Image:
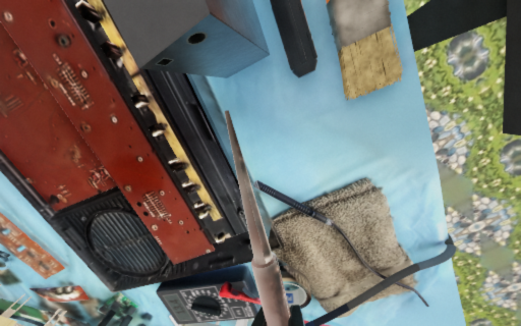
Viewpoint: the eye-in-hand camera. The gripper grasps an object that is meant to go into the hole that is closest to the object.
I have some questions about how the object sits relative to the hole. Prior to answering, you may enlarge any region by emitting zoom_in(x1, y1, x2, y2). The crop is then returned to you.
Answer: zoom_in(120, 20, 330, 230)
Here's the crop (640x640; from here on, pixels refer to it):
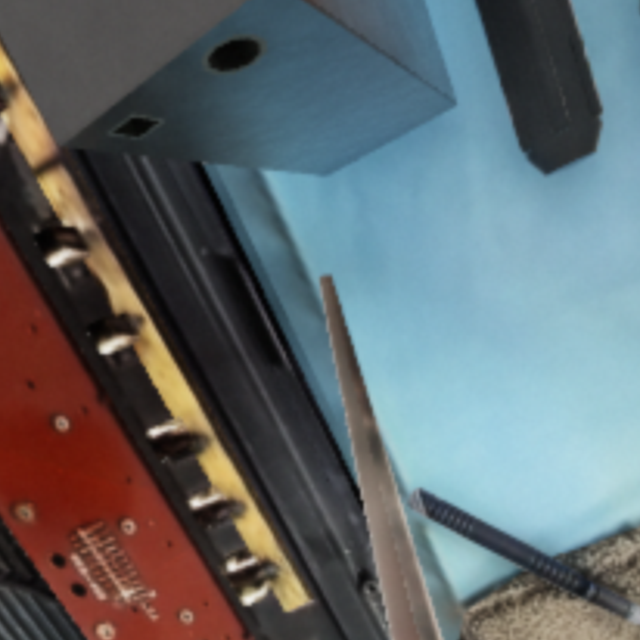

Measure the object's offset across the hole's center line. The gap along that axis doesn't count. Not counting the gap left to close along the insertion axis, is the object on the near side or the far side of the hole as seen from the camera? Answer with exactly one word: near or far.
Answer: far

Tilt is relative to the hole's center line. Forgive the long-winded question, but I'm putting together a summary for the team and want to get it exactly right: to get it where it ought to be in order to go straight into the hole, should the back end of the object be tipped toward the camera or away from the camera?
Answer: Away

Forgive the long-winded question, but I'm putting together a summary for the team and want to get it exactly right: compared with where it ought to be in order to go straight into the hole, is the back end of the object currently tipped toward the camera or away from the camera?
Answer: Toward

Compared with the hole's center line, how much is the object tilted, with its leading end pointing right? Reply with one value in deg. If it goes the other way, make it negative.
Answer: +9

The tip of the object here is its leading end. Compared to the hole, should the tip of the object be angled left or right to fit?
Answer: Left.

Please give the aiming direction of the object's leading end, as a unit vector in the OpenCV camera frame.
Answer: [-0.23, -0.97, -0.08]

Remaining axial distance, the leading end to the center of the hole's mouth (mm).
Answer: 28.2 mm

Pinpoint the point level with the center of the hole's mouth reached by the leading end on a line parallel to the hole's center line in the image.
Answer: [235, 63]

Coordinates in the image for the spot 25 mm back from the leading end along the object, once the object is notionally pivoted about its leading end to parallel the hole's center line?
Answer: [390, 431]

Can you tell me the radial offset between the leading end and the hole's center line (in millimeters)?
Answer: 1.8
